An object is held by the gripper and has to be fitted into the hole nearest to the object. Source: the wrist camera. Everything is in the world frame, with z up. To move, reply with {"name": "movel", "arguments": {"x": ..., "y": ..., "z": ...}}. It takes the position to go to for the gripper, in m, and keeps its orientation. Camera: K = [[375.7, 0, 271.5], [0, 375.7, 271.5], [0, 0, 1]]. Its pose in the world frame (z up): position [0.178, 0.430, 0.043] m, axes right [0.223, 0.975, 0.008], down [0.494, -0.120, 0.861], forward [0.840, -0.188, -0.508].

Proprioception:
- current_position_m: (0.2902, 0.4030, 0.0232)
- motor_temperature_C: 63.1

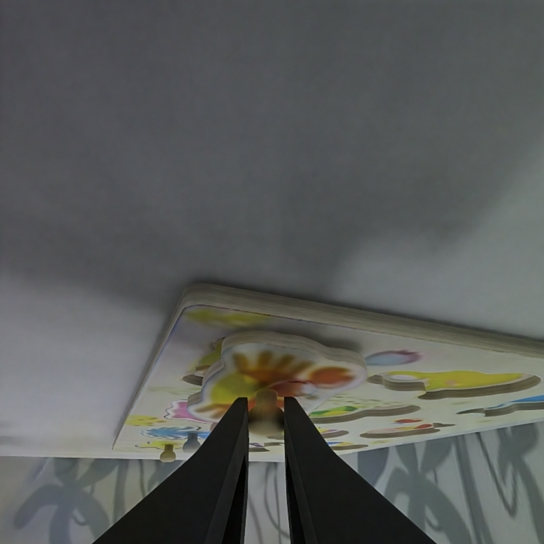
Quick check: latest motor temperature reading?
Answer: 63.1 C
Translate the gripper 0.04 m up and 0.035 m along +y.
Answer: {"name": "movel", "arguments": {"x": 0.2902, "y": 0.4380, "z": 0.0632}}
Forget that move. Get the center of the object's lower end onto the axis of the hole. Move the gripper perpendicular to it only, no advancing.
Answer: {"name": "movel", "arguments": {"x": 0.2959, "y": 0.3985, "z": 0.0232}}
